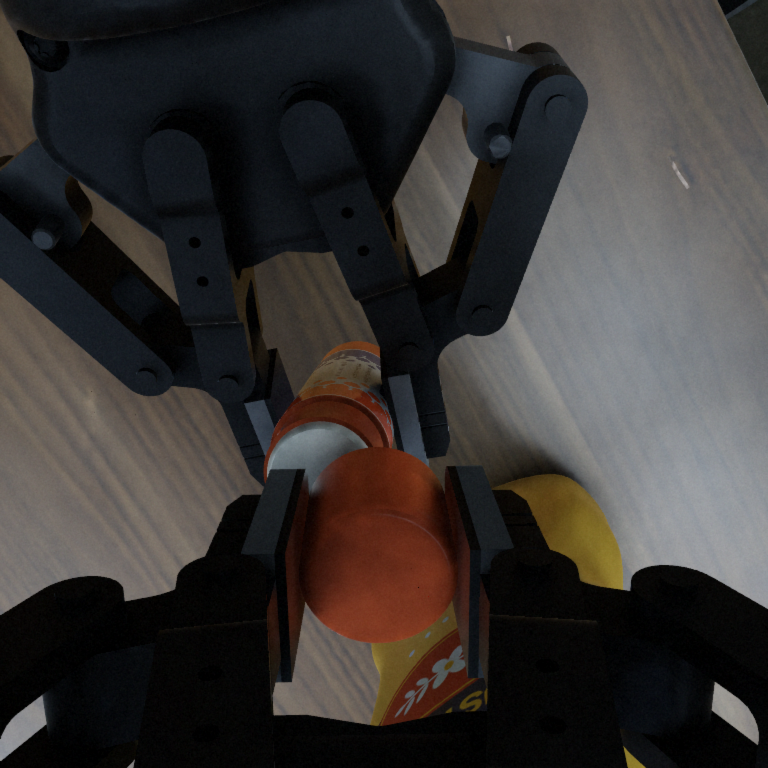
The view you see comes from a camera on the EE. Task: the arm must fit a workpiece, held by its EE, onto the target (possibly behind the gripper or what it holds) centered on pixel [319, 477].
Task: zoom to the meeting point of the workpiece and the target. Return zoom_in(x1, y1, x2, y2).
zoom_in(170, 310, 600, 740)
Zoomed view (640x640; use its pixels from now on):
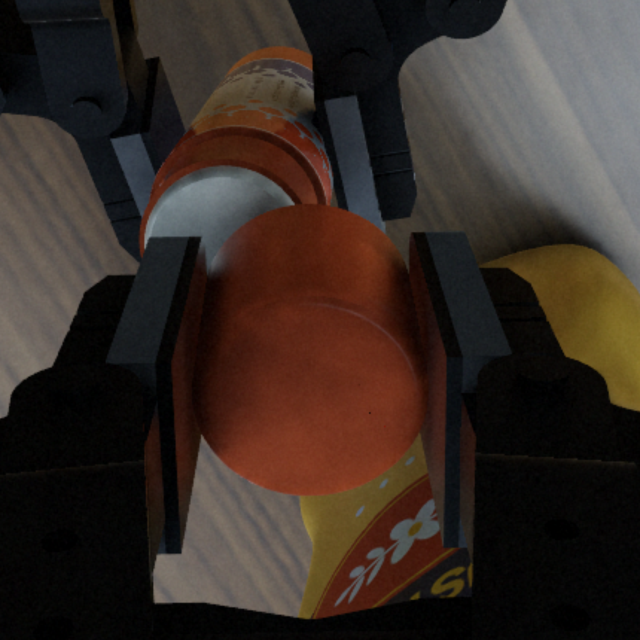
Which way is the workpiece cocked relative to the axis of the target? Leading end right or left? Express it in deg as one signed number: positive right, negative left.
-6
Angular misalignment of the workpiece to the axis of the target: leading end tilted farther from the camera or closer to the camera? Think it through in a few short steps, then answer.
Leading end at (308, 298)
20 mm back along its center line: (310, 379)
If it were straight, that would be at (296, 359)
The difference has a component of 15.8 px farther from the camera
At about 8.02 px/mm, that's 15.8 / 8.02 = 2.0 mm
Its back end leans asin(2.0 / 20) = 6° that way, so its leading end points closer to the camera
Answer: closer
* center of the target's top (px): (222, 249)
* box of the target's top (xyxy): [143, 170, 303, 325]
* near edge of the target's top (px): (245, 173)
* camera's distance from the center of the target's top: 17.1 cm
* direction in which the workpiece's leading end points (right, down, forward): [-0.02, -0.33, 0.94]
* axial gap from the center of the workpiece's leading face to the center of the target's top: 8.6 mm
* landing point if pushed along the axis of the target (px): (312, 276)
